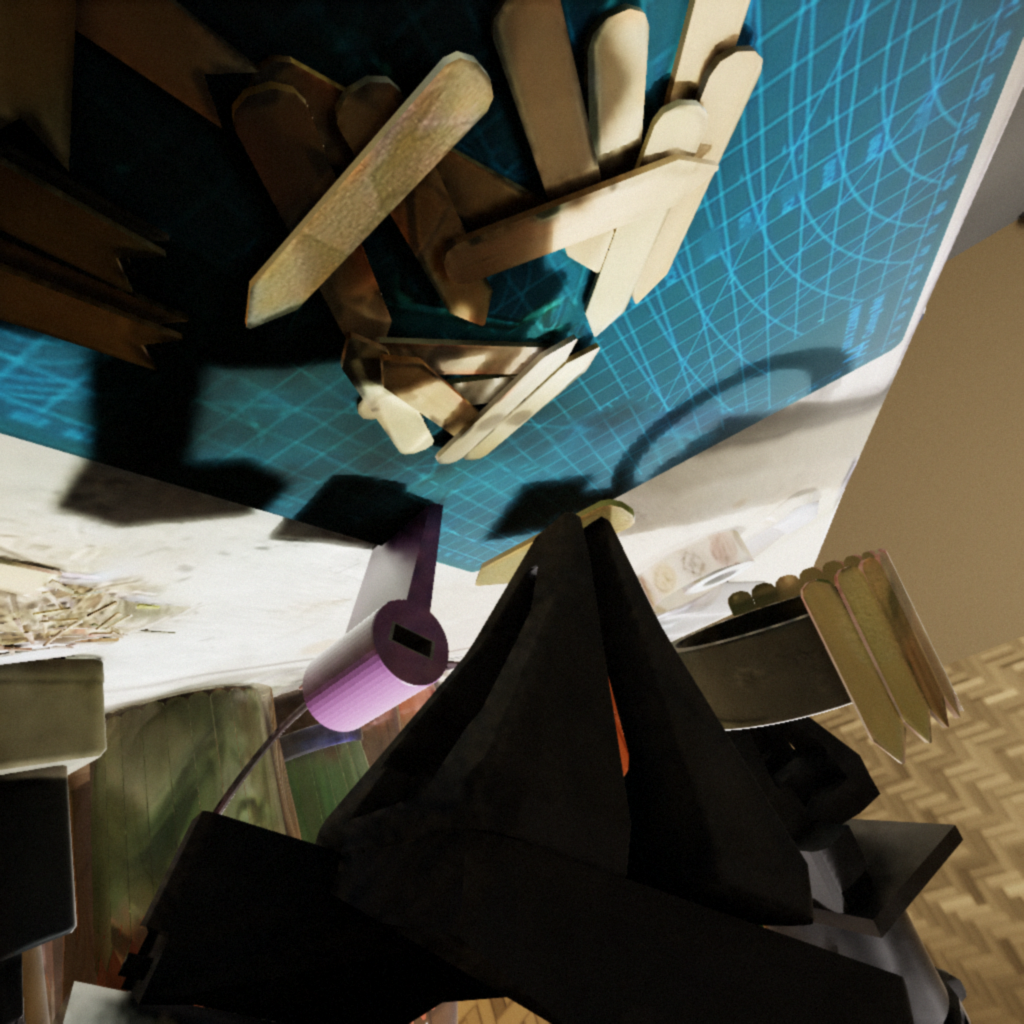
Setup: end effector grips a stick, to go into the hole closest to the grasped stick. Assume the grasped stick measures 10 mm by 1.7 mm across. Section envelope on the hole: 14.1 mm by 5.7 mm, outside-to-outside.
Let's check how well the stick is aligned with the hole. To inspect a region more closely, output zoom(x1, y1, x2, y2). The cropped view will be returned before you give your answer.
zoom(380, 490, 620, 730)
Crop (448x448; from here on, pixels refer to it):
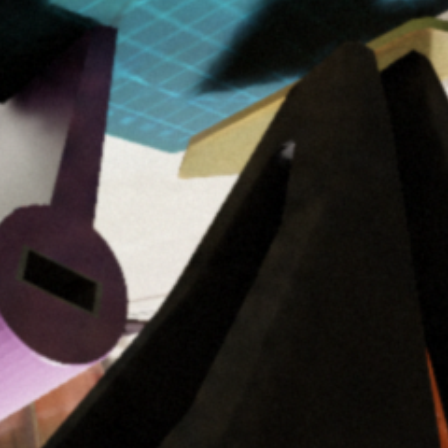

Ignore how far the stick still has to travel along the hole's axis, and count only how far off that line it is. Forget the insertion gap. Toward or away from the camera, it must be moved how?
Toward the camera

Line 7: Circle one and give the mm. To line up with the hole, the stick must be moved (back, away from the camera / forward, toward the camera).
Forward, toward the camera, 3.8 mm

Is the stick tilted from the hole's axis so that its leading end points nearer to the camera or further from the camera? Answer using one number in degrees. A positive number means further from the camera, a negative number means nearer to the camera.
11

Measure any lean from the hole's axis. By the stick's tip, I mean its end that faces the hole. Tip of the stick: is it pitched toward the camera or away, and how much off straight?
Away, 11°

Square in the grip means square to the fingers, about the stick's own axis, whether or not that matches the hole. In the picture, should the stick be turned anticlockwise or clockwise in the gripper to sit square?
clockwise

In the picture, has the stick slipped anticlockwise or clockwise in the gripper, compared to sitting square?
anticlockwise

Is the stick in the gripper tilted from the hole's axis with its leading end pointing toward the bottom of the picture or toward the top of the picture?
Up
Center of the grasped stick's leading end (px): (180, 173)
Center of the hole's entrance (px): (61, 281)
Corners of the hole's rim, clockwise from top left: (29, 249), (97, 283), (92, 313), (22, 279)
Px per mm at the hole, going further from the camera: 4.5
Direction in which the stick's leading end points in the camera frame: [-0.63, 0.37, 0.68]
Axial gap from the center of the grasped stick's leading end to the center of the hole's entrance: 30.8 mm
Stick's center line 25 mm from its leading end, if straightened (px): (293, 94)
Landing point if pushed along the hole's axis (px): (63, 255)
